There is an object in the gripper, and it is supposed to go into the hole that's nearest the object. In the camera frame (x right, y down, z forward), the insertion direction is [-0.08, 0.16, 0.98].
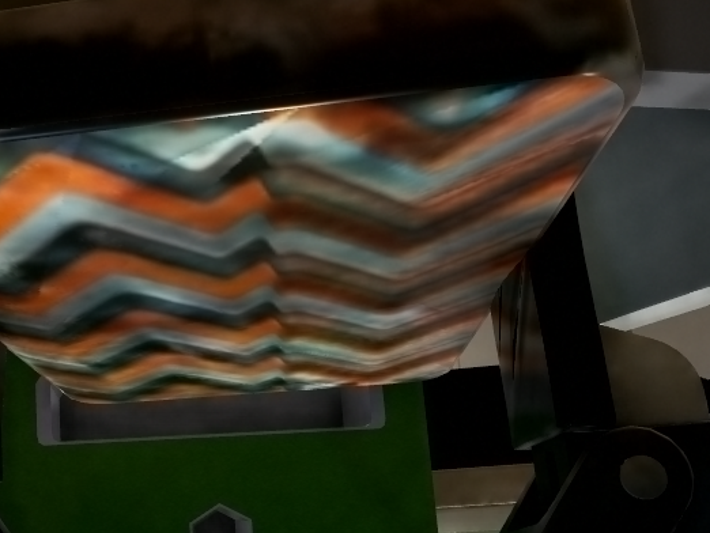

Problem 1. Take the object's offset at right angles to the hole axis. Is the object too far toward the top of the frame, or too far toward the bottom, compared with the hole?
Too far toward the top

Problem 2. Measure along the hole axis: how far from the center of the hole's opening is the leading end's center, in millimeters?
Hard to tell when looking along the axis: roughly 21 to 42 mm. A look from the side would settle it.

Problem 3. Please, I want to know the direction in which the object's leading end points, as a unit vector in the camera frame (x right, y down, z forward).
[0.14, 0.25, 0.96]

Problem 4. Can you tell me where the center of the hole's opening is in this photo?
(213, 401)

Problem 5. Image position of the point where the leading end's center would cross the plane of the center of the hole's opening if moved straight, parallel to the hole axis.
(234, 384)

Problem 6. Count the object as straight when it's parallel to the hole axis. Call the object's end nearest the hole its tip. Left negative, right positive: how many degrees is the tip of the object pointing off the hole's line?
13°

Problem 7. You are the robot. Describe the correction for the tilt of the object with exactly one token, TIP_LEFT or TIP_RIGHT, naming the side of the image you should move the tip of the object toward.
TIP_LEFT

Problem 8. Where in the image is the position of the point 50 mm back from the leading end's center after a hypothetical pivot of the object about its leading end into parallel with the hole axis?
(306, 304)

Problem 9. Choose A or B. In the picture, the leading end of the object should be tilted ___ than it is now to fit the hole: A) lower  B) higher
B

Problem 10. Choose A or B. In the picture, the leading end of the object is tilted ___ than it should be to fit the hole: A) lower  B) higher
A

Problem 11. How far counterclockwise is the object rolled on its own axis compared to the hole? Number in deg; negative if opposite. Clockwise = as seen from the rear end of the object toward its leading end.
-1

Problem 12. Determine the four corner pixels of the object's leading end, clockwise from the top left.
(88, 345), (425, 317), (433, 382), (88, 406)
